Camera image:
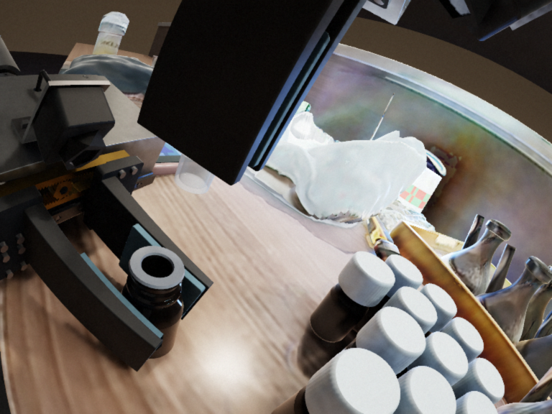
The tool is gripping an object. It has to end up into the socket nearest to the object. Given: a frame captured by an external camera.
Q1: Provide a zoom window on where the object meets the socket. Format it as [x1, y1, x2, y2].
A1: [70, 110, 270, 310]
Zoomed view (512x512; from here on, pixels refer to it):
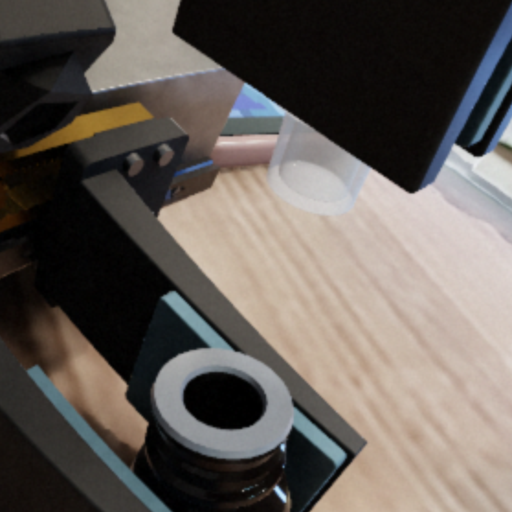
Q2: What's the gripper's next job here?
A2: Tilt the object's upper end 4° to the left, pivoting on its lower end. Move the object 4.3 mm to the left and 2.0 mm toward the viewer. Then slide it straight in.
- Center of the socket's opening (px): [223, 396]
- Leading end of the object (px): [310, 189]
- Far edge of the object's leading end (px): [314, 168]
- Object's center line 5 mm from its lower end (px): [325, 149]
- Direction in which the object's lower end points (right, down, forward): [-0.46, 0.79, 0.41]
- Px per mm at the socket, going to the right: 7.7
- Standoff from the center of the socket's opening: 30.6 mm
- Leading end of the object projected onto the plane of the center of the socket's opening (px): [257, 393]
